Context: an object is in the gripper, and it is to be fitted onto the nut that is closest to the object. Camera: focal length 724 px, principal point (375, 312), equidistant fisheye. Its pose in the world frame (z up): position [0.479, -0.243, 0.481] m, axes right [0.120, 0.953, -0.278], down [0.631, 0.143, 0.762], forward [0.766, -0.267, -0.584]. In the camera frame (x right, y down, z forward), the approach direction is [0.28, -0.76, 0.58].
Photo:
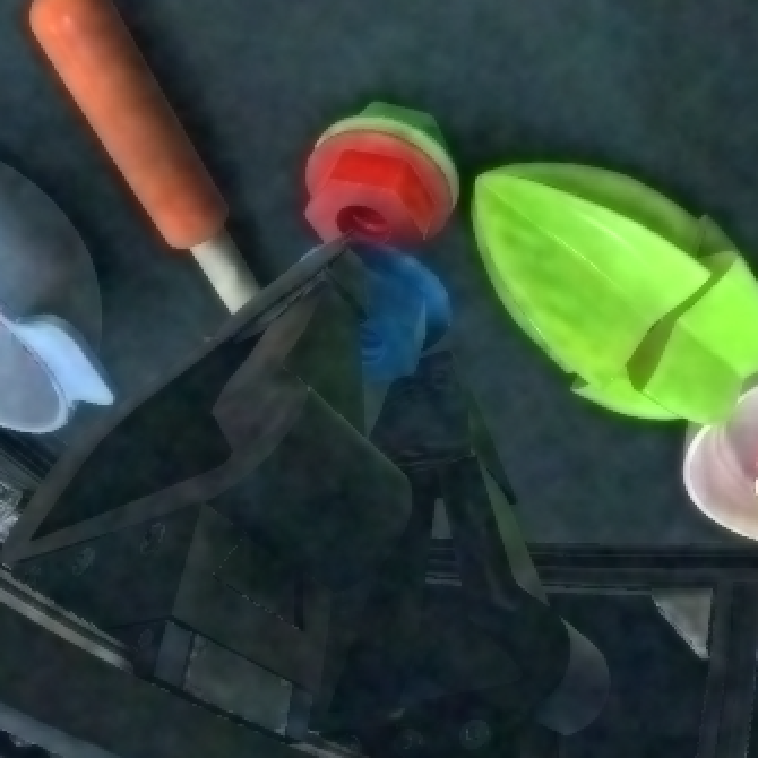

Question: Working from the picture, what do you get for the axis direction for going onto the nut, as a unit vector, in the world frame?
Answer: [0.00, 0.00, -1.00]

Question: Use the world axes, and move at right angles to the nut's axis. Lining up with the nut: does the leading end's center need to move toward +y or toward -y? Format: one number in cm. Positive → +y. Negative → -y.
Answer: -0.48

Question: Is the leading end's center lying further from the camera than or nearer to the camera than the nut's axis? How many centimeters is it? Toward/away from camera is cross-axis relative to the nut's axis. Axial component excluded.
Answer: further, 0.53 cm

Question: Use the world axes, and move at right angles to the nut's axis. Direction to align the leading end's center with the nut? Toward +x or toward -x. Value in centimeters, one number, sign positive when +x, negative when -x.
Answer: -0.76

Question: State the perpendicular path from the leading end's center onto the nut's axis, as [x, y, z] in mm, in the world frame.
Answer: [-7.6, -4.8, 0.0]

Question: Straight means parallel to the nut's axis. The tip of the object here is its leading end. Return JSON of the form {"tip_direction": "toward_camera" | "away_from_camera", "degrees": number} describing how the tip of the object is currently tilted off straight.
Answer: {"tip_direction": "away_from_camera", "degrees": 4}

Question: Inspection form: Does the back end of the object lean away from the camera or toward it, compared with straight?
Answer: The back end leans 4° toward the camera.
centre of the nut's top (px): (363, 227)
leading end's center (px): (371, 297)
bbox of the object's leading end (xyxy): [294, 236, 452, 350]
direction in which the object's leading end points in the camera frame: [0.25, -0.73, 0.64]
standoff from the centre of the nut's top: 1.30 cm
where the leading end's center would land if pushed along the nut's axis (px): (388, 254)
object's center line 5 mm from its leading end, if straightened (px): (364, 315)
